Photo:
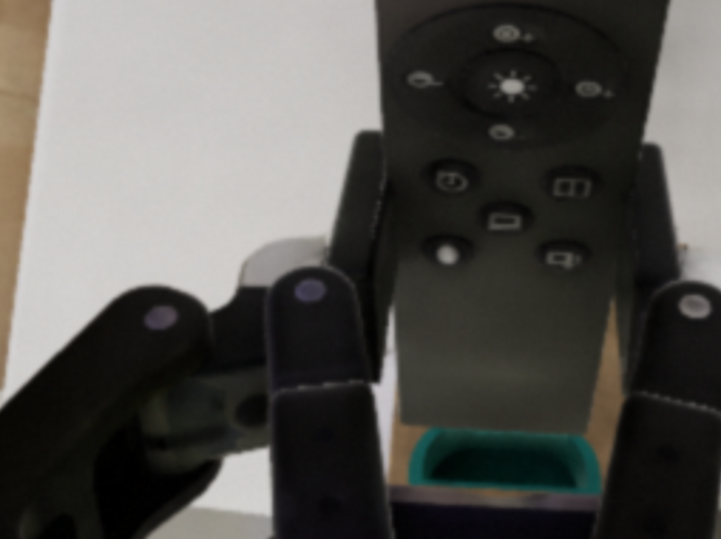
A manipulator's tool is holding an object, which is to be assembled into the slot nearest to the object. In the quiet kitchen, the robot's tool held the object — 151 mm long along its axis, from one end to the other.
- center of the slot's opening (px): (505, 452)
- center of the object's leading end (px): (494, 400)
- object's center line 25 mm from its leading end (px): (498, 341)
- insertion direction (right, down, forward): [-0.02, 0.55, 0.83]
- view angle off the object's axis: 25°
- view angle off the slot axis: 14°
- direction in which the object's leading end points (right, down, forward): [-0.03, 0.68, 0.73]
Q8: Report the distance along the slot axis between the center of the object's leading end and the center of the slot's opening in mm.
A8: Can't tell exactly when looking along the axis: roughly 20 to 53 mm. A look from the side would help.
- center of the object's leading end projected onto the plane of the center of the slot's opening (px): (491, 458)
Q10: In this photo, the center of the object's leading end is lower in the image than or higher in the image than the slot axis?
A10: lower
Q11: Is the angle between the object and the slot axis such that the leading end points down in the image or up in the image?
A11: down
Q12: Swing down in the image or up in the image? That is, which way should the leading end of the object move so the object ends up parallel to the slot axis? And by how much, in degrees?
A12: up, 9°
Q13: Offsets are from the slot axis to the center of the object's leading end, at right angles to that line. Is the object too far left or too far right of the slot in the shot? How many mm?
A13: Left, 3.2 mm
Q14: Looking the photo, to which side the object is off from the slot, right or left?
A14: Left
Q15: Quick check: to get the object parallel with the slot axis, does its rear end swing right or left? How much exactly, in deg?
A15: left, 1°
